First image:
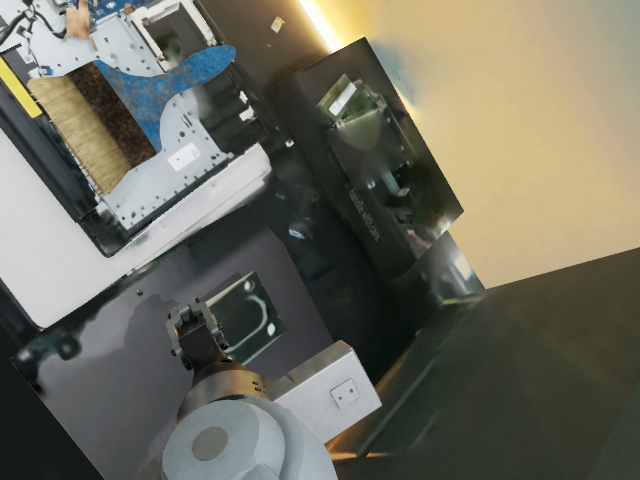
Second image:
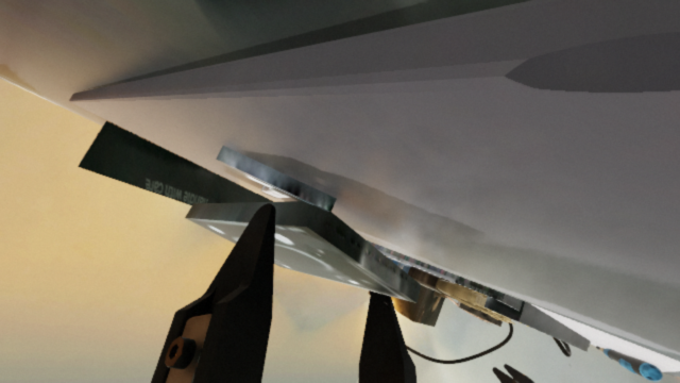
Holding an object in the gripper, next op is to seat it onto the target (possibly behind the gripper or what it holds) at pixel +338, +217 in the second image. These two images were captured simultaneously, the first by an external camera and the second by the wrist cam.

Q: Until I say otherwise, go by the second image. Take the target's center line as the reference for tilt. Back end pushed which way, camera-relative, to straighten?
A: Away from the camera.
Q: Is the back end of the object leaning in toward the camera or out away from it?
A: toward
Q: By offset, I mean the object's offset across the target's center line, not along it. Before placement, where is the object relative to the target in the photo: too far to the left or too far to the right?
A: It's too far to the left.
